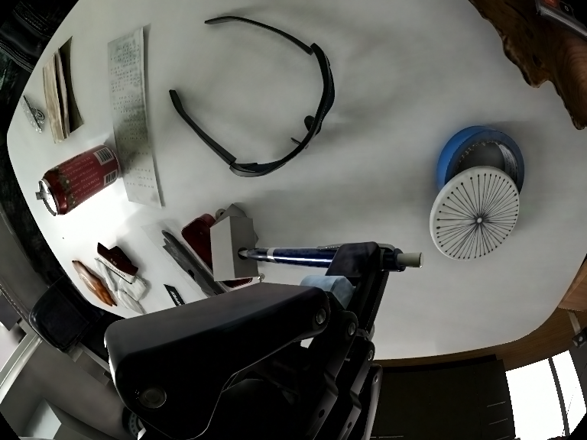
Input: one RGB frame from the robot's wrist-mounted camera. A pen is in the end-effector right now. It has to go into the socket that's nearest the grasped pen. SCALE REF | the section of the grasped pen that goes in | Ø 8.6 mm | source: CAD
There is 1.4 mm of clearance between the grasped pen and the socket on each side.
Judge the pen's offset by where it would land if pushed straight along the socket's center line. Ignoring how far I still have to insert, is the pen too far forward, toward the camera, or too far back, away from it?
It's too far forward.

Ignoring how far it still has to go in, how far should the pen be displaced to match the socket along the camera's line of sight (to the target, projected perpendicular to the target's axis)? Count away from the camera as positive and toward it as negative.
+5.2 mm

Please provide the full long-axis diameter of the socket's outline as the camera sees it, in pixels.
13 px

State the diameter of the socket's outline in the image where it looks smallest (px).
11 px

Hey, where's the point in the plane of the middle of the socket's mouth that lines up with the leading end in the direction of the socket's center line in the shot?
[238, 253]

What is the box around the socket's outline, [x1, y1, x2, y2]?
[237, 247, 249, 260]

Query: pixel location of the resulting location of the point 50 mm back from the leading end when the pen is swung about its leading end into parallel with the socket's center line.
[274, 241]

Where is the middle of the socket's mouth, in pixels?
[243, 253]

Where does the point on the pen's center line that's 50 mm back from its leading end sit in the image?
[277, 255]

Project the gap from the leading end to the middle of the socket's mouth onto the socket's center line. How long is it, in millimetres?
2.2 mm

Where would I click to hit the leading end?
[239, 252]

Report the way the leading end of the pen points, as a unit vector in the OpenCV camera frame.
[-0.69, 0.07, 0.72]

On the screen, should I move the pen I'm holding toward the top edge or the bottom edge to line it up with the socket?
bottom

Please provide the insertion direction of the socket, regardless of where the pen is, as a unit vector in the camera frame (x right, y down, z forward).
[-0.66, 0.26, 0.70]
